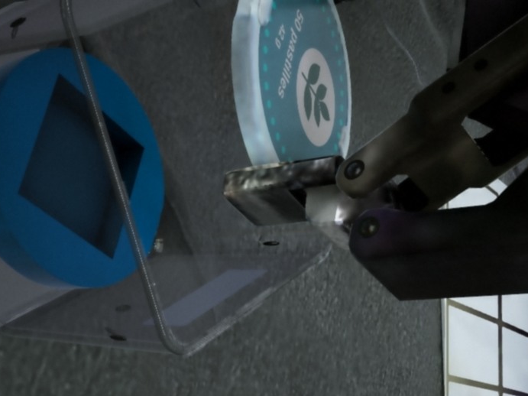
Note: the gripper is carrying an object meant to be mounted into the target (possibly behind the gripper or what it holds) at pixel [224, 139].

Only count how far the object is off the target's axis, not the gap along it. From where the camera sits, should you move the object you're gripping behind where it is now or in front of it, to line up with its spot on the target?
In front
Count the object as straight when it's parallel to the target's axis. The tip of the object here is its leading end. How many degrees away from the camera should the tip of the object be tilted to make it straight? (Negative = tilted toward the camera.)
5°
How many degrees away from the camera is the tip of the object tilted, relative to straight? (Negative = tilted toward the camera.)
-5°
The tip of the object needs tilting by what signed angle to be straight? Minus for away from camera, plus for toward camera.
-5°
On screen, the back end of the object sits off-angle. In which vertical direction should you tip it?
Up
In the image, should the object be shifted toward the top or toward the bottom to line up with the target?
Toward the bottom
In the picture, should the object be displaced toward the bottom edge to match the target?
Yes
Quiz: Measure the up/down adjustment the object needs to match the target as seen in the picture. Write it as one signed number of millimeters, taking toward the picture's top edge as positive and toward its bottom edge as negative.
-12.4 mm
